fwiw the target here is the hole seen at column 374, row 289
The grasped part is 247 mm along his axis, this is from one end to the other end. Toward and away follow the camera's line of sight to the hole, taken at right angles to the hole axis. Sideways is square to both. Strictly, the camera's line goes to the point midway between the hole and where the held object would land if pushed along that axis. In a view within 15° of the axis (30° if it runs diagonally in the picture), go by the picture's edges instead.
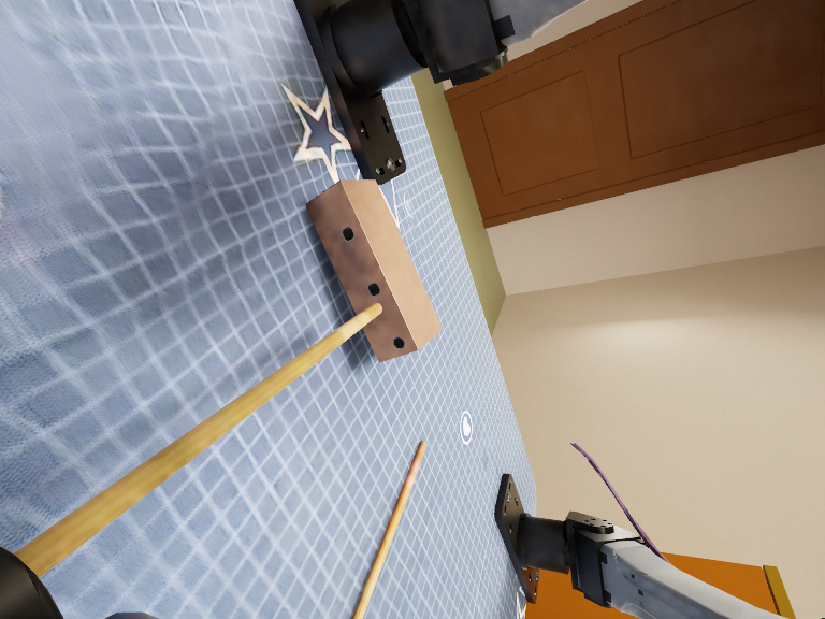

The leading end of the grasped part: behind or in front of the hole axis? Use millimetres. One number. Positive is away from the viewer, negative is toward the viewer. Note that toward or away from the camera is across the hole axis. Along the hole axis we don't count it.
-11.0
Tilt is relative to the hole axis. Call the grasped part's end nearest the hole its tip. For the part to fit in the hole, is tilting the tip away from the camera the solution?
No
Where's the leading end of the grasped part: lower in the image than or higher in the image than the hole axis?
Lower
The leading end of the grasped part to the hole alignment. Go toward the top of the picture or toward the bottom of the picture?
Up
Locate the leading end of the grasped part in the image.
(378, 307)
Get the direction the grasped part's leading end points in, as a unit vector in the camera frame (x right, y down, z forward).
[0.27, -0.26, 0.93]
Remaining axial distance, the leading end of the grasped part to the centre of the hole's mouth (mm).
20.8 mm
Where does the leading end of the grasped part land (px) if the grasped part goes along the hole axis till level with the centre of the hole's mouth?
(394, 298)
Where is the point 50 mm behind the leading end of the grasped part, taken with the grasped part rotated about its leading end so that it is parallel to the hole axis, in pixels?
(326, 336)
